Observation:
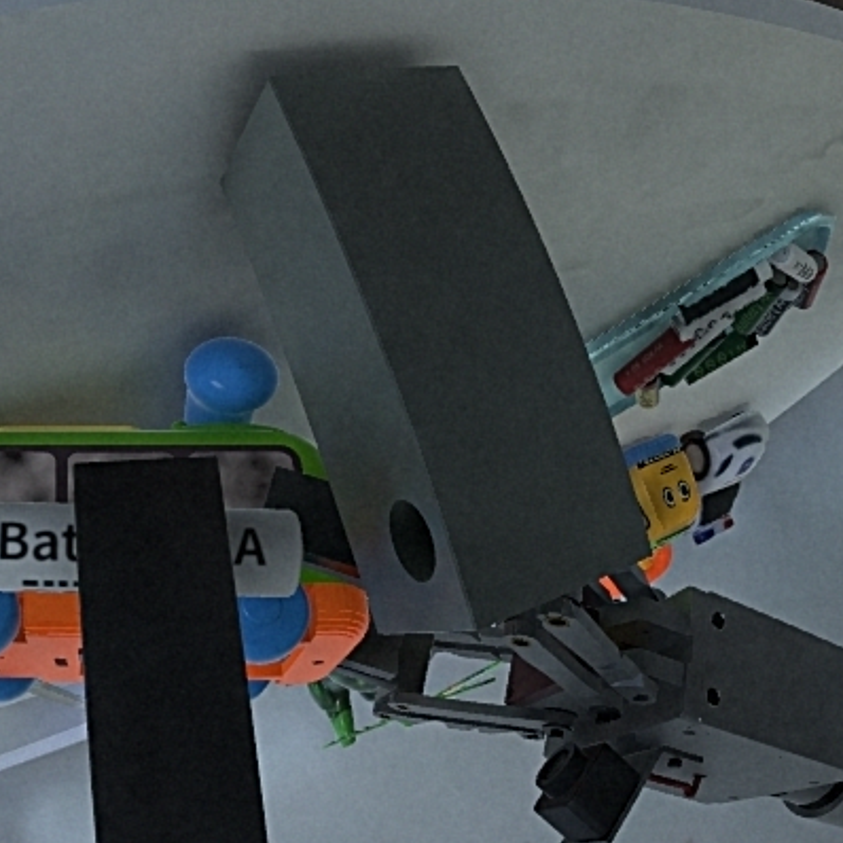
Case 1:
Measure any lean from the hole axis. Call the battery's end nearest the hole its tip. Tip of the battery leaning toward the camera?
Yes
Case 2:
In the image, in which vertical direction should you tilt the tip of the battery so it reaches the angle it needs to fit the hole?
Up
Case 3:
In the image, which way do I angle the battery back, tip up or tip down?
Tip up
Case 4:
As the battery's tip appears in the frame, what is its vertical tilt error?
Tip tilted down
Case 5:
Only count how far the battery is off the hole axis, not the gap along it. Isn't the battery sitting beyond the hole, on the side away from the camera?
No
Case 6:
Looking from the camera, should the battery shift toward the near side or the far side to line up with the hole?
Far side
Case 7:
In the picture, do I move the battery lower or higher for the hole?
Move it lower in the picture.
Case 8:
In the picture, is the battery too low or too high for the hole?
It's too high in the picture.
